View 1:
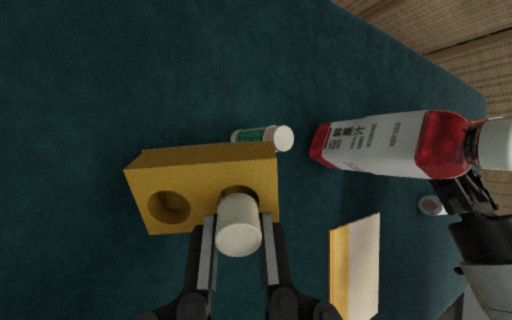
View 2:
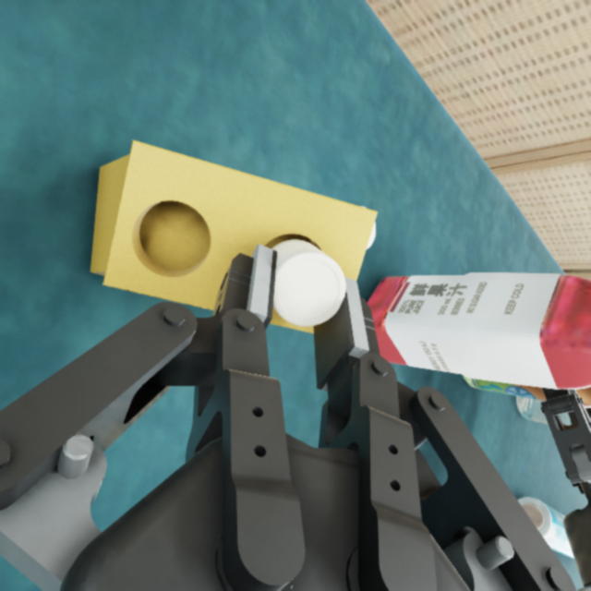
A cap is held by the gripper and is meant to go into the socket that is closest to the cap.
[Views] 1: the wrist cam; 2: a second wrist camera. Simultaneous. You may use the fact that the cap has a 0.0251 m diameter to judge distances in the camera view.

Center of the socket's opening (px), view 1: (238, 202)
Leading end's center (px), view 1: (237, 208)
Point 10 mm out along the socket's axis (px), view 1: (237, 212)
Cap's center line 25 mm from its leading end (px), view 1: (238, 240)
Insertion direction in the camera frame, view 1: [-0.03, -0.44, 0.90]
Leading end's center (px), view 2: (293, 272)
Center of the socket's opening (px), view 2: (291, 270)
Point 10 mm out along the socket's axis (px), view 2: (295, 274)
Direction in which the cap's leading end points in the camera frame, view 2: [-0.20, -0.27, 0.94]
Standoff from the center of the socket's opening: 6.2 mm
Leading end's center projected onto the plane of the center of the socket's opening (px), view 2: (291, 269)
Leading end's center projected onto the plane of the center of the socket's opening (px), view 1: (238, 202)
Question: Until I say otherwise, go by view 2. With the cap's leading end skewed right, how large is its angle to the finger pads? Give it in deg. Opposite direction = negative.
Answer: -1
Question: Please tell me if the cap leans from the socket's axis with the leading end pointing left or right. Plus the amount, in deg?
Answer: Left, 3°
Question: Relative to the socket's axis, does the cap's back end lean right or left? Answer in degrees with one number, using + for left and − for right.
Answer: -3
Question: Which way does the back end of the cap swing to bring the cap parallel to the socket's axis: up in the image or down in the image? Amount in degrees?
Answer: Up, 3°
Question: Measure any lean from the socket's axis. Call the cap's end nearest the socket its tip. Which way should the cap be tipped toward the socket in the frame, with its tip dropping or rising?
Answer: dropping
